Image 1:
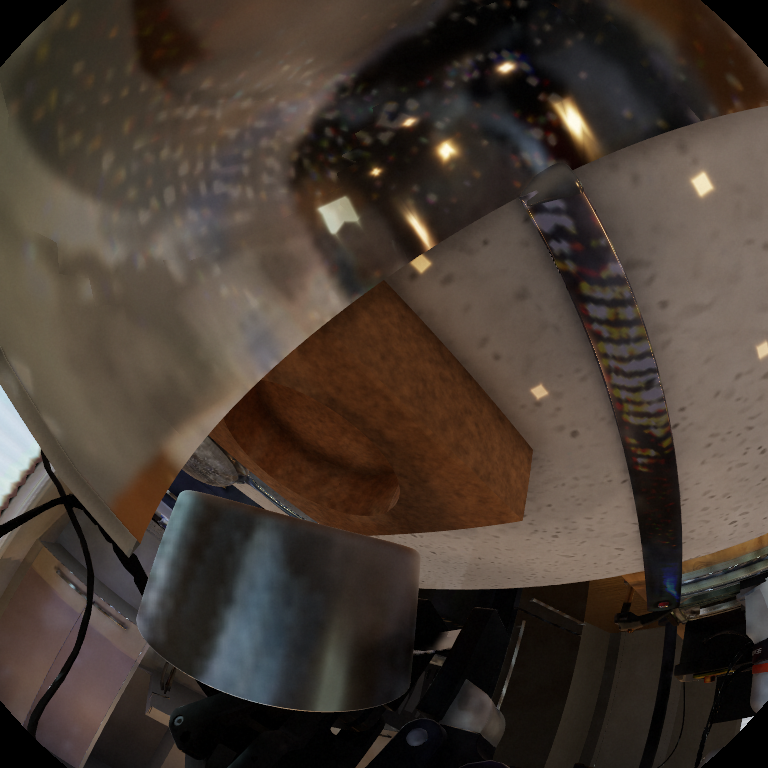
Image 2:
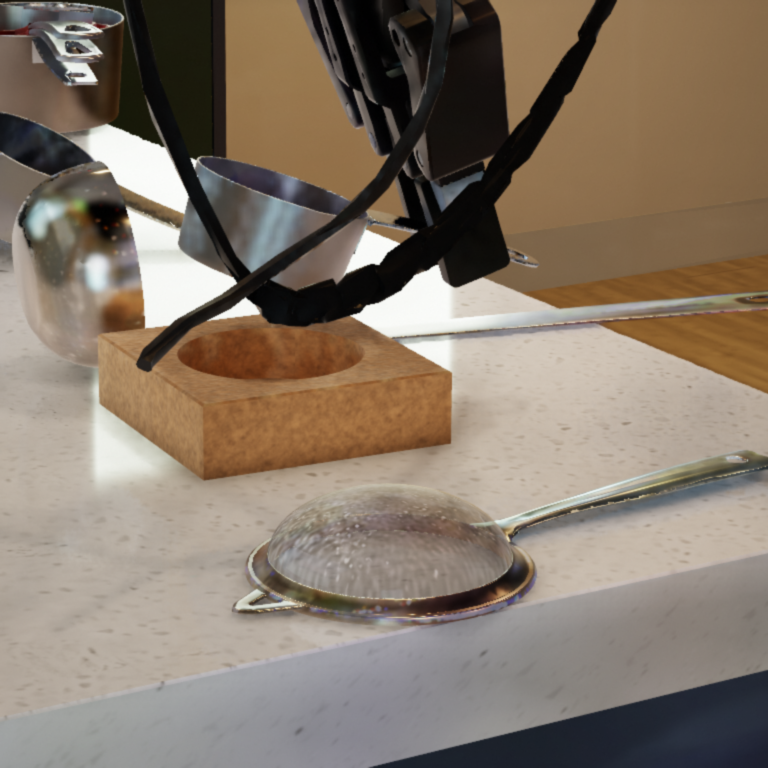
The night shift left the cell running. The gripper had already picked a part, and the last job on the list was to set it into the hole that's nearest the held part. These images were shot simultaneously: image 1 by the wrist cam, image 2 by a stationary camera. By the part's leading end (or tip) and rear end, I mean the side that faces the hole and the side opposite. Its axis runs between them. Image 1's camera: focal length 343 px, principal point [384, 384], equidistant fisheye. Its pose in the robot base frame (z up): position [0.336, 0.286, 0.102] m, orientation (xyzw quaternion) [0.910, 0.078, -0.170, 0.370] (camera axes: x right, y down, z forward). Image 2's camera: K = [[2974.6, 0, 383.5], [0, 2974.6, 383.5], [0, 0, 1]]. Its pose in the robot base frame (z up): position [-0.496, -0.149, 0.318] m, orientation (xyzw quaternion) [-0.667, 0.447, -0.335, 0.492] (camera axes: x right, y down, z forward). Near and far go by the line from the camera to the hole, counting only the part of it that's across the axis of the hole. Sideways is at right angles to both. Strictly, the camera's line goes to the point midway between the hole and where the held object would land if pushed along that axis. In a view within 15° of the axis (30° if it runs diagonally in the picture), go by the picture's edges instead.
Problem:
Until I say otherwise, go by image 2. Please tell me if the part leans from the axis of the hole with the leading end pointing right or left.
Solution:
Left
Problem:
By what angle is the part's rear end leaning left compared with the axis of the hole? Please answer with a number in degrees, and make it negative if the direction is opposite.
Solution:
-18
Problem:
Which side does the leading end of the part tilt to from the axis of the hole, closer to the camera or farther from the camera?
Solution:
Closer
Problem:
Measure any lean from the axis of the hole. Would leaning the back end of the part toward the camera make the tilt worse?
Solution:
No
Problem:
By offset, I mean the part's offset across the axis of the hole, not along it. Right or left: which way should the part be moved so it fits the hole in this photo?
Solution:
right
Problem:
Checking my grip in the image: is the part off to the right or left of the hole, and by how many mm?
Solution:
Left, 4.6 mm
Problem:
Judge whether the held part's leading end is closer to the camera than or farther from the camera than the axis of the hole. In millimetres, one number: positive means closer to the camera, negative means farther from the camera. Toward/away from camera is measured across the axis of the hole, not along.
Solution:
-16.5
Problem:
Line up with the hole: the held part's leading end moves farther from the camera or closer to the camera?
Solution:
Closer
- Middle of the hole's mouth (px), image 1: [303, 459]
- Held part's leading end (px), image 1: [299, 528]
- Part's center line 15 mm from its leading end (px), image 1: [283, 596]
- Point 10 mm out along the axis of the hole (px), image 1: [285, 487]
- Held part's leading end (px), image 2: [255, 271]
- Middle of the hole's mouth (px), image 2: [271, 353]
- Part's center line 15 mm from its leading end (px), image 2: [270, 225]
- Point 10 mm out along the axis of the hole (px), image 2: [271, 321]
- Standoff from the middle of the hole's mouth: 21.5 mm
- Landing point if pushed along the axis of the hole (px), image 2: [256, 338]
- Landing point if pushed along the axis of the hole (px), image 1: [342, 452]
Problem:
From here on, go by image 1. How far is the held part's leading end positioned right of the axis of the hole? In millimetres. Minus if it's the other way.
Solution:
7.8
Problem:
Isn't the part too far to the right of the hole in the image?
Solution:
Yes
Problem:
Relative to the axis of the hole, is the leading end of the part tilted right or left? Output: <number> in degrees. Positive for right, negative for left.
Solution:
-16
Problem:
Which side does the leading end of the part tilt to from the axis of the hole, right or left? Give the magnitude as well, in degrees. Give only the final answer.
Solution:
16 degrees left
